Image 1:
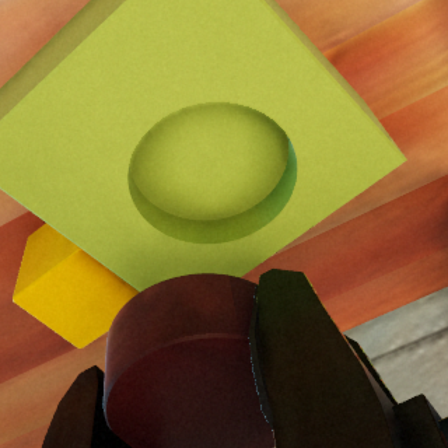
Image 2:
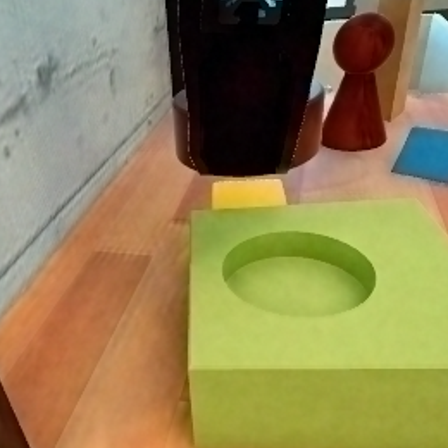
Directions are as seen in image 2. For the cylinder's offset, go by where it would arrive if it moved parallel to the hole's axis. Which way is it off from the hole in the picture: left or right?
Left

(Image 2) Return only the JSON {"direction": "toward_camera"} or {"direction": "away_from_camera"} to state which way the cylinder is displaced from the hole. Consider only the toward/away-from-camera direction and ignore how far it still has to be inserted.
{"direction": "away_from_camera"}

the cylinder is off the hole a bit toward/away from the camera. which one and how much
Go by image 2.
away, 17.1 mm
